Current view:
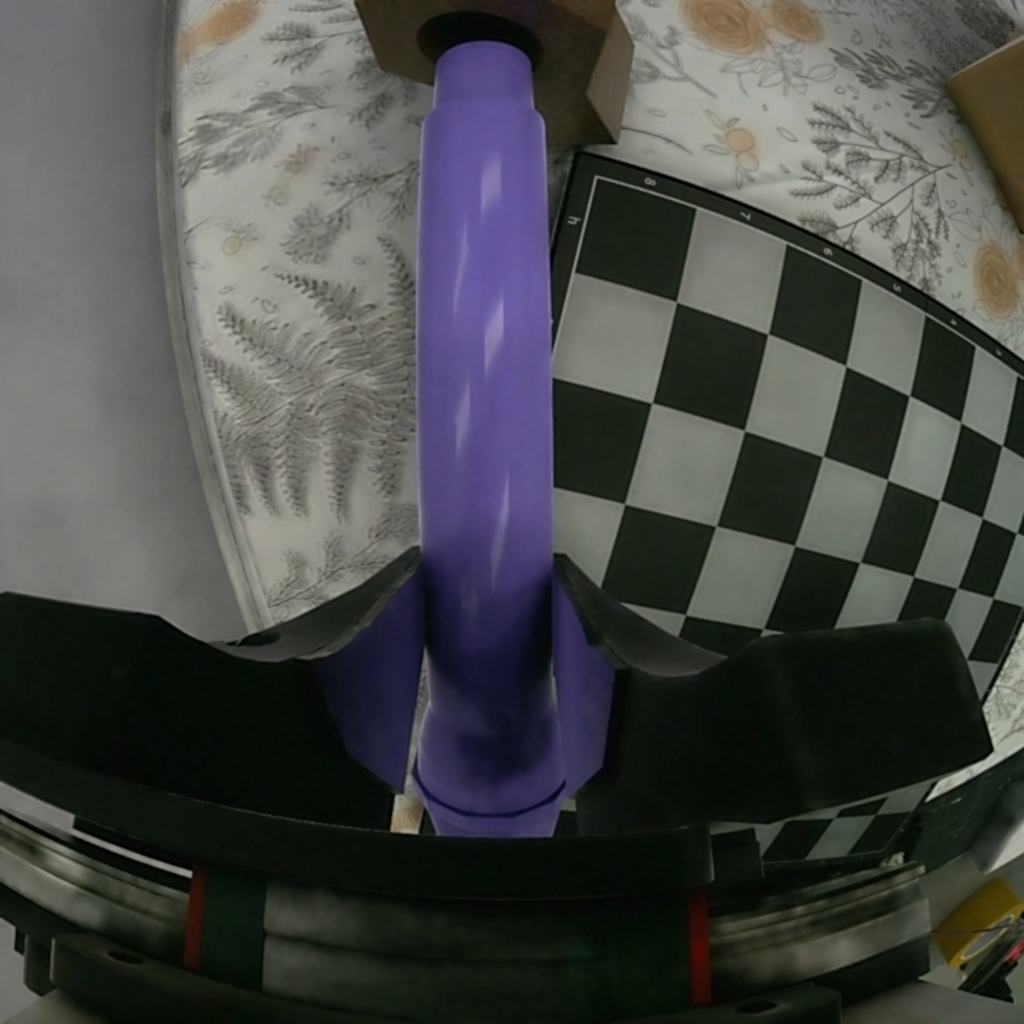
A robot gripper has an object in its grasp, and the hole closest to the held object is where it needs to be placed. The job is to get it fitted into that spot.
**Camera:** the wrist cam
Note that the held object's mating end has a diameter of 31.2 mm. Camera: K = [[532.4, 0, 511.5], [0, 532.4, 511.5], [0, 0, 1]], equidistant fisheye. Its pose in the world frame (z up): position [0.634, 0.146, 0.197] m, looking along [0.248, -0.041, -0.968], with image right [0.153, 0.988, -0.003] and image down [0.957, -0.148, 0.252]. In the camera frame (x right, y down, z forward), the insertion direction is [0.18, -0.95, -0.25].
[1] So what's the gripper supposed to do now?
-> Tilt the object's tail end 10.6 degrees to the left and 3.3 degrees away from the viewer, pivoting on its leading end. Move the object 2 mm to the left and 1 mm away from the viewer. Then slide it straight in.
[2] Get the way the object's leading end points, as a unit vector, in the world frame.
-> [-0.99, 0.15, -0.02]
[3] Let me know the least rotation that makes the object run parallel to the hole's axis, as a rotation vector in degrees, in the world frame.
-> [0, 1, -11]
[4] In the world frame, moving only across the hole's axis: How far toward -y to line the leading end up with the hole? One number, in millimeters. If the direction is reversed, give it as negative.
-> +2
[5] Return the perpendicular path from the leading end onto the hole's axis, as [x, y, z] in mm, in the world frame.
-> [-0.8, -2.2, -1.1]
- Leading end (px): [483, 64]
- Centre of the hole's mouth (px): [479, 48]
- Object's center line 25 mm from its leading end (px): [483, 140]
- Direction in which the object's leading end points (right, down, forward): [-0.01, -0.97, -0.23]
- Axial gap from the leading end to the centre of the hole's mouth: 6 mm
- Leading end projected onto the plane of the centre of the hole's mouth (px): [488, 47]
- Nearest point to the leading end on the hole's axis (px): [475, 65]
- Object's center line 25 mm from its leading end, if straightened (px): [464, 140]
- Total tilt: 11.1 degrees
